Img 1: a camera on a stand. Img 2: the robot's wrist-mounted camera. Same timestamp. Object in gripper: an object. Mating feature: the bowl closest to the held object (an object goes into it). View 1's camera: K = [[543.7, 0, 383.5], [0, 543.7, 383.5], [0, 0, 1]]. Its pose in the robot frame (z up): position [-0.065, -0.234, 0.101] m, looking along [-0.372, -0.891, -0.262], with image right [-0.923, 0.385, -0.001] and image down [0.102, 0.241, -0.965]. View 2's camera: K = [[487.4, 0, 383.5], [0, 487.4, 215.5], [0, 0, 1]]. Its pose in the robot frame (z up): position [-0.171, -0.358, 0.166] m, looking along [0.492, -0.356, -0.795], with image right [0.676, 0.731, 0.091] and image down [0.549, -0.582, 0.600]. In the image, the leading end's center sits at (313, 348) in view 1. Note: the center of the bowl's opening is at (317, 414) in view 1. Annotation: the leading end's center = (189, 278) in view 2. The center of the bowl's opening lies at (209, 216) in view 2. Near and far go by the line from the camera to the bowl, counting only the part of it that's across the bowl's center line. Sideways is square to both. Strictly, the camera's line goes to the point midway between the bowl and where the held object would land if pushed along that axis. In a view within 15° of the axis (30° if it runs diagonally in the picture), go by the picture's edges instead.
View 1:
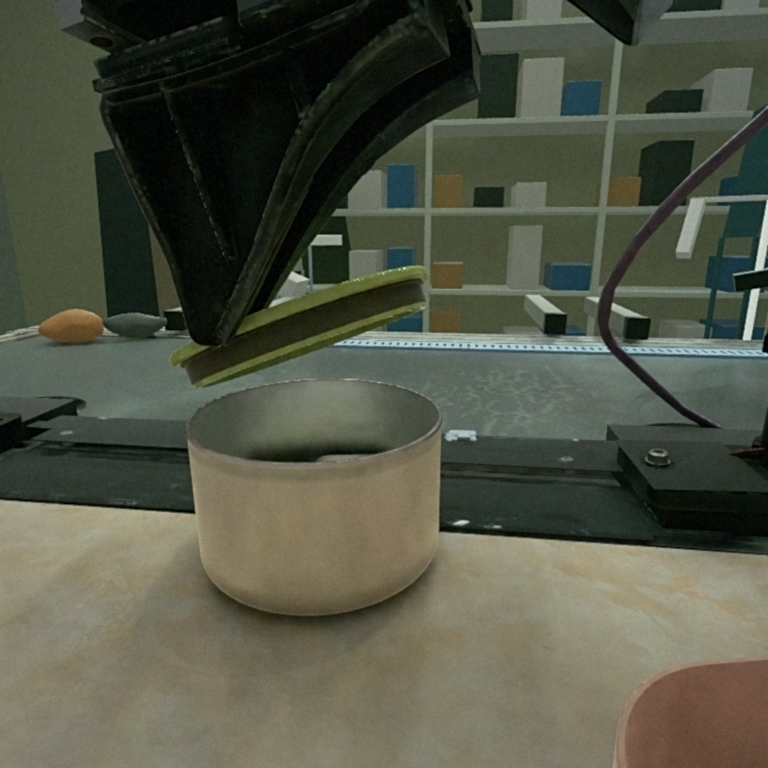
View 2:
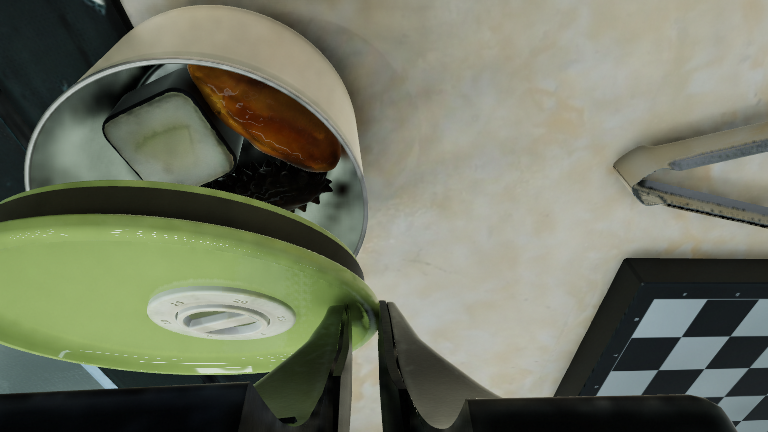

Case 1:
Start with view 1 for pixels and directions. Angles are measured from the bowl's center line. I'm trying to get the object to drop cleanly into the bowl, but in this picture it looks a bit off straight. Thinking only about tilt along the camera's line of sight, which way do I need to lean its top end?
Toward the camera

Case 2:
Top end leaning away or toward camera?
away

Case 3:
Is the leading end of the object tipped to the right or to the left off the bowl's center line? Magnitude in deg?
18.3 deg right

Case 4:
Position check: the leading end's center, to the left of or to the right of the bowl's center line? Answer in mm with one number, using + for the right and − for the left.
-0.3

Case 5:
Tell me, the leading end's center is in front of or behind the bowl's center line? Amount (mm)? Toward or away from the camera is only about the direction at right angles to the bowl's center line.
0.5 mm behind
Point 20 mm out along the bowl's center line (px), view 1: (315, 371)
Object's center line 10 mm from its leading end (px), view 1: (306, 326)
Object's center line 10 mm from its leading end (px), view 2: (183, 309)
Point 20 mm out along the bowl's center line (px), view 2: (197, 253)
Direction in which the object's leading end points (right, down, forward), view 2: [-0.04, -0.86, 0.51]
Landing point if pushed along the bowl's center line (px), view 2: (208, 217)
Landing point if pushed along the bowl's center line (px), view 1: (316, 413)

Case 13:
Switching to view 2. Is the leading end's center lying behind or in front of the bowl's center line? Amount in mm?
0.6 mm behind
